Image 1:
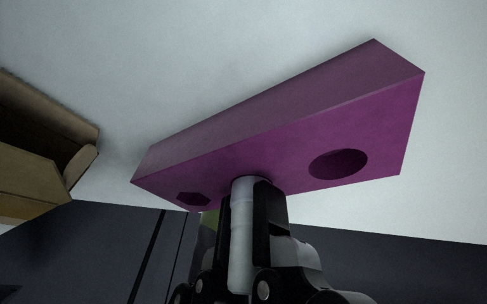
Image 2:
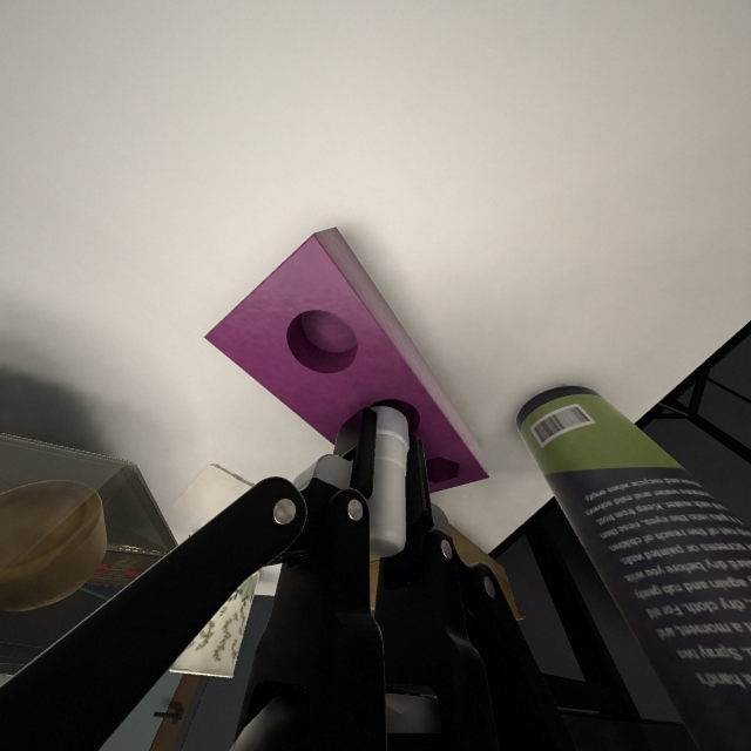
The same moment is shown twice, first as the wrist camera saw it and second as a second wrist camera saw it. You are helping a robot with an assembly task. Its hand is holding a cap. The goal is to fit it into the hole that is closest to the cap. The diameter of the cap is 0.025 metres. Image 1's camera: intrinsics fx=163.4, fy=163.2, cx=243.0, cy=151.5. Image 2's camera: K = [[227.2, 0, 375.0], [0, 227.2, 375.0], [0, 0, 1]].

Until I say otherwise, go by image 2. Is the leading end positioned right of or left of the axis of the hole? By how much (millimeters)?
4.6 mm left
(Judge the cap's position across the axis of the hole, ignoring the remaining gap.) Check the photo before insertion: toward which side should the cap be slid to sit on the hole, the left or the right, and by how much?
The right, 4.6 mm
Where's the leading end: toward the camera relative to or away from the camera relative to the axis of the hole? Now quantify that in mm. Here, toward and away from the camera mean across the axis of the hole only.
0.0 mm
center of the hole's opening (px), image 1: (251, 186)
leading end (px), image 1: (252, 186)
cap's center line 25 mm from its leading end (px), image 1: (250, 228)
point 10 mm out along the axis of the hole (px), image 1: (251, 200)
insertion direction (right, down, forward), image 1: [0.05, -0.76, 0.65]
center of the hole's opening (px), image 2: (391, 420)
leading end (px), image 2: (382, 423)
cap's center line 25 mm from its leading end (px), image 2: (379, 470)
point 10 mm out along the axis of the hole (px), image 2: (391, 436)
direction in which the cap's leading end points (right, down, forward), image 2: [0.07, -0.60, 0.80]
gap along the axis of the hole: 2.5 mm
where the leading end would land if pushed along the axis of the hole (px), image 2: (382, 420)
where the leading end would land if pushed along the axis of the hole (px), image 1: (252, 182)
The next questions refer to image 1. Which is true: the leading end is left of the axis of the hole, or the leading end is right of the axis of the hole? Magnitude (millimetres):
0.5 mm right
